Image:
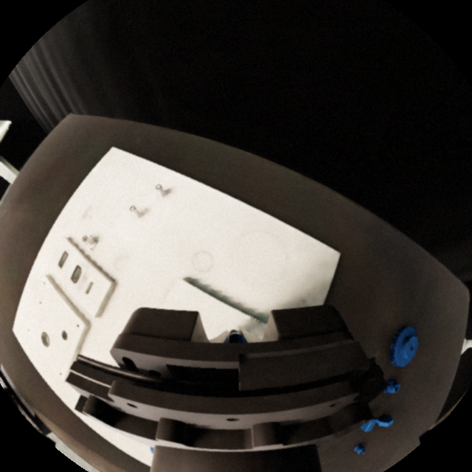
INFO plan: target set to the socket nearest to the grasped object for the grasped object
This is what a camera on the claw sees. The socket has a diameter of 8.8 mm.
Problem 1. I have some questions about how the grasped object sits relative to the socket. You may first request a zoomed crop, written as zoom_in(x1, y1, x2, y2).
zoom_in(190, 290, 290, 390)
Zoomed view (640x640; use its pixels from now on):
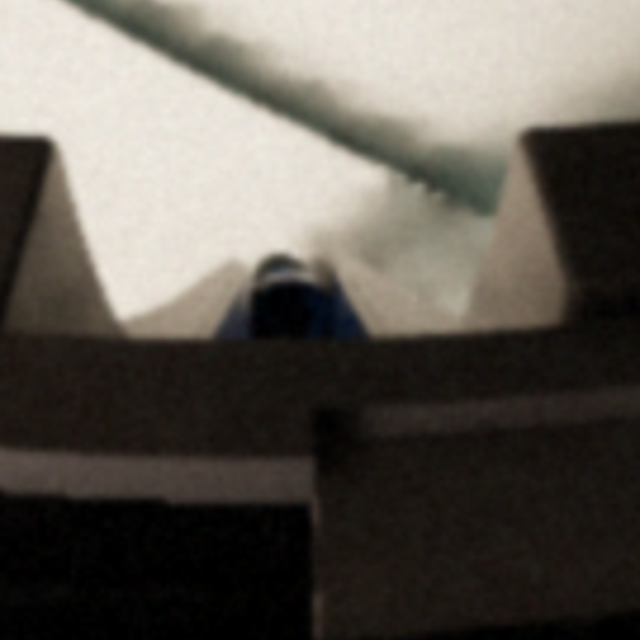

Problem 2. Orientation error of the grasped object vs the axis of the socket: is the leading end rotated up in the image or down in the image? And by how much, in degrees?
Down, 1°

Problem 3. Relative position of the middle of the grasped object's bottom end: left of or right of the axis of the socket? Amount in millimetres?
Right, 1 mm

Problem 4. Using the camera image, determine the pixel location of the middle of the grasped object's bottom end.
x=285, y=291

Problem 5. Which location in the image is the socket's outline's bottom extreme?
x=281, y=310

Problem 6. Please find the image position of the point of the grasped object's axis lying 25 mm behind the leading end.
x=291, y=321

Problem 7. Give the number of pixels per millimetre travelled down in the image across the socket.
6.4

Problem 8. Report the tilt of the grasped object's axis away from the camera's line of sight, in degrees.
9°

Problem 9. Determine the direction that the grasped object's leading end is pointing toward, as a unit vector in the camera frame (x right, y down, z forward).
[-0.04, 0.35, 0.94]

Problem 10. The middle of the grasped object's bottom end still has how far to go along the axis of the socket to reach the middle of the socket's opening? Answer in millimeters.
Hard to tell when looking along the axis: about 0 to 15 mm. A look from the side would settle it.

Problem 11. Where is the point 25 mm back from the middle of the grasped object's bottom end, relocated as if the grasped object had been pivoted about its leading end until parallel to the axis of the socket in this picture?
x=292, y=323

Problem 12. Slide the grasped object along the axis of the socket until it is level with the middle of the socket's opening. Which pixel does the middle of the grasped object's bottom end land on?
x=285, y=291
